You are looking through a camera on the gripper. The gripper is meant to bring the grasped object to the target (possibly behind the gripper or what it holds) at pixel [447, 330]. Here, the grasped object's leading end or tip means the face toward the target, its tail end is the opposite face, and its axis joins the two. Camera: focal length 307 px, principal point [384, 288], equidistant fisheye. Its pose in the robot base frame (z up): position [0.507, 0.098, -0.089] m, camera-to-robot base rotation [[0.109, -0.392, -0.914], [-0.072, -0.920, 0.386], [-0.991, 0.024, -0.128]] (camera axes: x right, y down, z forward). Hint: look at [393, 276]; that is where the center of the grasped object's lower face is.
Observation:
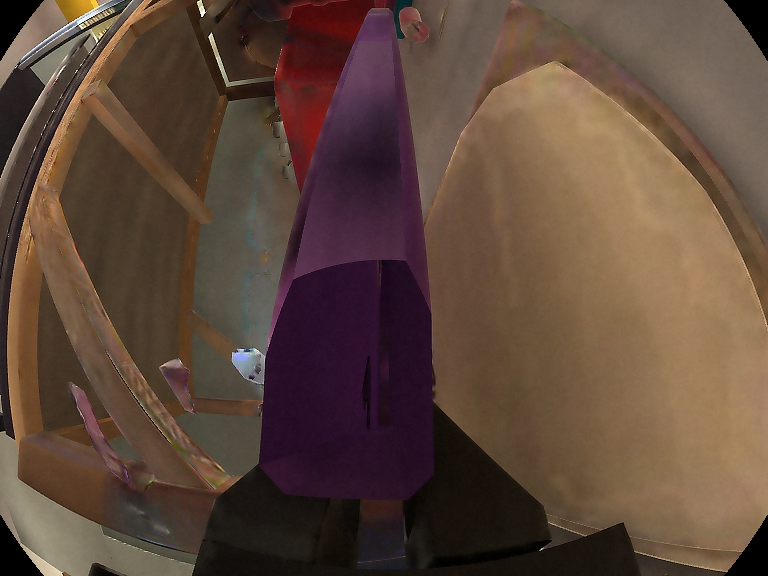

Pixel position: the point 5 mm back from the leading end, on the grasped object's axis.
[382, 276]
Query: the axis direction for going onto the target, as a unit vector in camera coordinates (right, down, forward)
[0.99, -0.02, 0.13]
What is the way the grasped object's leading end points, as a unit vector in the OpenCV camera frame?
[1.00, 0.00, -0.01]
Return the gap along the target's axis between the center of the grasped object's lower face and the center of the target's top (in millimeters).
19.4 mm
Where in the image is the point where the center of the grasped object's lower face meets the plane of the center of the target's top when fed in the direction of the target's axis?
[433, 275]
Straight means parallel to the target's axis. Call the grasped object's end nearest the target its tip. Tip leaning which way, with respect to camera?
Toward the camera.
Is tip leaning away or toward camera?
toward
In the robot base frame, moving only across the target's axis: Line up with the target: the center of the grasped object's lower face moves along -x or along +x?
+x
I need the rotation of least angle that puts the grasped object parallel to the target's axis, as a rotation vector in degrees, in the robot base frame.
[4, 7, 0]
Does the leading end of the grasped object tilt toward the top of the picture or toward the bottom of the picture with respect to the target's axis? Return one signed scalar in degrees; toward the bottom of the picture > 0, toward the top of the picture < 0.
2
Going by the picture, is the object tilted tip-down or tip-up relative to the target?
tip-down
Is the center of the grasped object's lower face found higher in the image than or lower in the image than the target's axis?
higher
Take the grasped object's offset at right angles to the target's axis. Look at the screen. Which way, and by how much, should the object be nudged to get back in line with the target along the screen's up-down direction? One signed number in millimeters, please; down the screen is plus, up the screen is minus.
+24.7 mm
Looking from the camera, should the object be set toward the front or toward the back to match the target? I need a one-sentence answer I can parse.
It should be set toward the front.
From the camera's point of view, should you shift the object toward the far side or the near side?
The near side
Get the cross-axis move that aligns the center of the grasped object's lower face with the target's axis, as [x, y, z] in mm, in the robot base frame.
[8.6, -29.4, 0.0]
